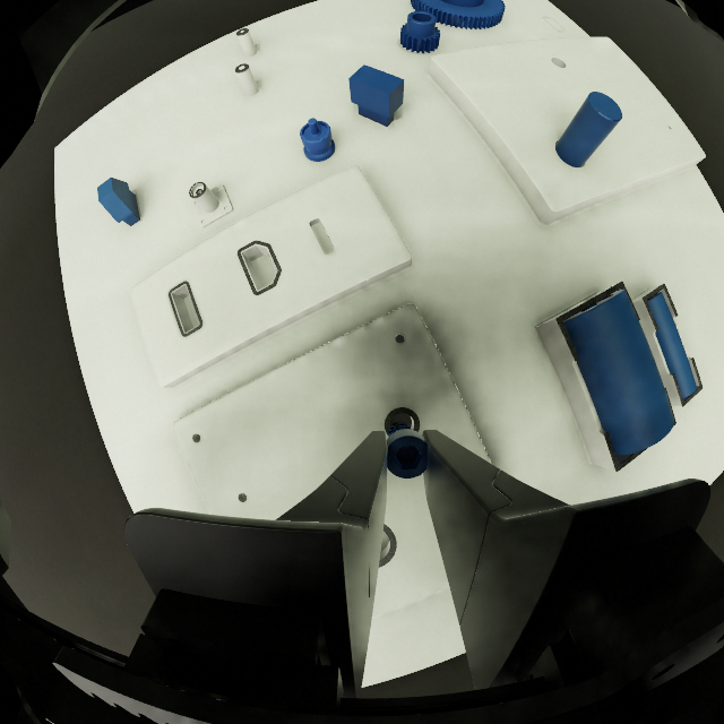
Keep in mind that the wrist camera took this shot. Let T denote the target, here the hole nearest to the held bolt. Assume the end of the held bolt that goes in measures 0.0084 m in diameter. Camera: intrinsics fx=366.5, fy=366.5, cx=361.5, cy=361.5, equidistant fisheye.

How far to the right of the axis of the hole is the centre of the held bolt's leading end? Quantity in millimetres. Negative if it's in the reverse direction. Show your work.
Leading end at (399, 432), hole at (402, 425)
Gap along the axis ≈ 5.6 mm
Pushed straight in, it lands at (398, 430)
Its miss has a component of 3.3 px left
Scale that way ≈ 2.72 px/mm
Offset = 3.3 / 2.72 = 1.2 mm
Final answer: -1.2
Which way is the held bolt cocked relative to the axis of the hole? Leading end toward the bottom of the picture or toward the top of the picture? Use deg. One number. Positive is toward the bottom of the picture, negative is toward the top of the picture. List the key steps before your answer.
Leading end at (399, 432)
20 mm back along its center line: (404, 448)
If it were straight, that would be at (403, 440)
The difference has a component of 7.7 px toward the bottom of the picture
At about 3.3 px/mm, that's 7.7 / 3.3 = 2.3 mm
Its tail end leans asin(2.3 / 20) = 7° that way, so its leading end points toward the top of the picture
Final answer: -7
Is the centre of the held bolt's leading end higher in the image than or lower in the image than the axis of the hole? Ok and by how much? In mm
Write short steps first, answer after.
Leading end at (399, 432), hole at (402, 425)
Gap along the axis ≈ 5.6 mm
Pushed straight in, it lands at (398, 430)
Its miss has a component of 5.8 px toward the bottom of the picture
Scale that way ≈ 2.7 px/mm
Offset = 5.8 / 2.7 = 2.1 mm
Final answer: 2.1 mm lower
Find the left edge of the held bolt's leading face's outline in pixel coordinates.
(387, 432)
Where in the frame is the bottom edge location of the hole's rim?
(402, 437)
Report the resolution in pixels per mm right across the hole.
2.7
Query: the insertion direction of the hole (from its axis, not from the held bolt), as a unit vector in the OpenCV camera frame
[0.05, 0.07, 1.00]
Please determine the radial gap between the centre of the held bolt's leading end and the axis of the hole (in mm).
2.5
